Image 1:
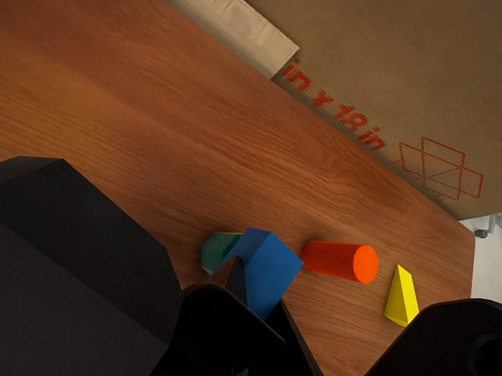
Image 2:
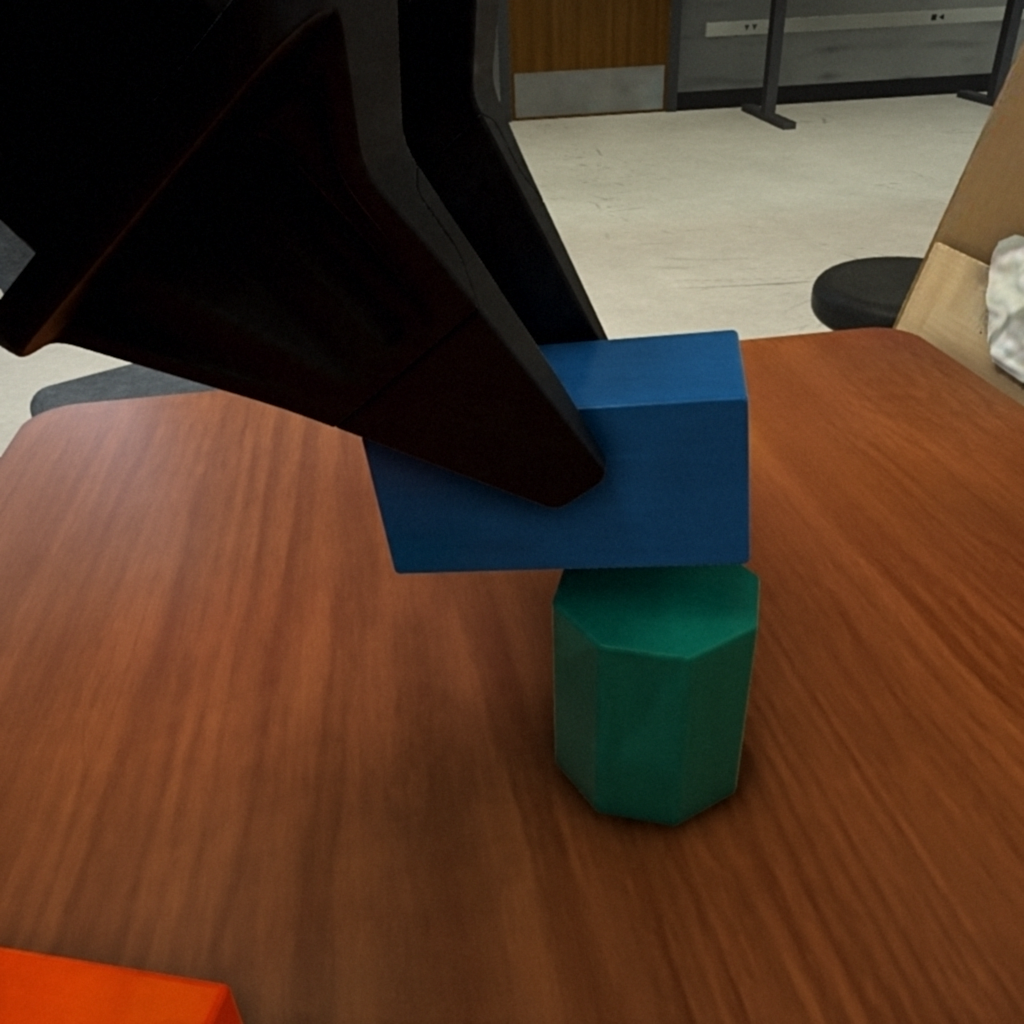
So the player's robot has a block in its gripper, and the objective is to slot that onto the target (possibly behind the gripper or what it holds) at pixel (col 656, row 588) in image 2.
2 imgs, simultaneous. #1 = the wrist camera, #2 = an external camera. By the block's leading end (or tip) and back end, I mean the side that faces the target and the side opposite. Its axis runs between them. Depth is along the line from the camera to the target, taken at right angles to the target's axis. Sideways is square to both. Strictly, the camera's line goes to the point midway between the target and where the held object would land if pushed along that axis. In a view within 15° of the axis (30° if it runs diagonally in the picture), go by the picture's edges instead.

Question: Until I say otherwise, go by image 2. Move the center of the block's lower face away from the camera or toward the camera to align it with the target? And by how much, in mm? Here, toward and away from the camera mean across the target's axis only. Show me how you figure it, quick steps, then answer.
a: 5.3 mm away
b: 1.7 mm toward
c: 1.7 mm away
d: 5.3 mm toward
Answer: Image 2: leading end at (573, 526), target at (656, 588)
Image 1: leading end at (234, 279), target at (246, 261)
Let g be the gap along the axis, d the offset away from image 2's camera, and s the offset to the right in image 2
s ≈ -14.9 mm
In image 2 it looks 10.0 mm out along the axis: 0.8 g + 0.6 d + 0.03 s = 10.0
In image 1 it looks -4.6 mm out along the axis: 0.49 g - 0.81 d + 0.32 s = -4.6
Solving: g = 9.1 mm, d = 5.3 mm
=> d
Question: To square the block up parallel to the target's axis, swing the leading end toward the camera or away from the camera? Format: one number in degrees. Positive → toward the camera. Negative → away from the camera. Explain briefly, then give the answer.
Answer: Leading end at (573, 526)
10 mm back along its center line: (567, 476)
If it were straight, that would be at (573, 477)
The difference has a component of 0.6 px away from the camera
At about 2.93 px/mm, that's 0.6 / 2.93 = 0.2 mm
Its back end leans asin(0.2 / 10) = 1° that way, so its leading end points toward the camera
=> -1
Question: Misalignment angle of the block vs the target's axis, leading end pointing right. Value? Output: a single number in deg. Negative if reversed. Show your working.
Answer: Leading end at (573, 526)
10 mm back along its center line: (567, 476)
If it were straight, that would be at (573, 477)
The difference has a component of 6.1 px left
At about 5.82 px/mm, that's 6.1 / 5.82 = 1.0 mm
Its back end leans asin(1.0 / 10) = 6° that way, so its leading end points right
=> 6
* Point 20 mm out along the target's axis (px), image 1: (262, 265)
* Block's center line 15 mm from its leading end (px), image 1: (244, 286)
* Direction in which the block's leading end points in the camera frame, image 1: [-0.42, 0.05, 0.91]
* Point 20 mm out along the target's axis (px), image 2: (662, 490)
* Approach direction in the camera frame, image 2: [0.04, 0.85, 0.53]
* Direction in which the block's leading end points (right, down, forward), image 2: [0.14, 0.85, 0.50]
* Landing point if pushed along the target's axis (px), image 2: (573, 567)
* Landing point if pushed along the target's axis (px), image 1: (228, 276)
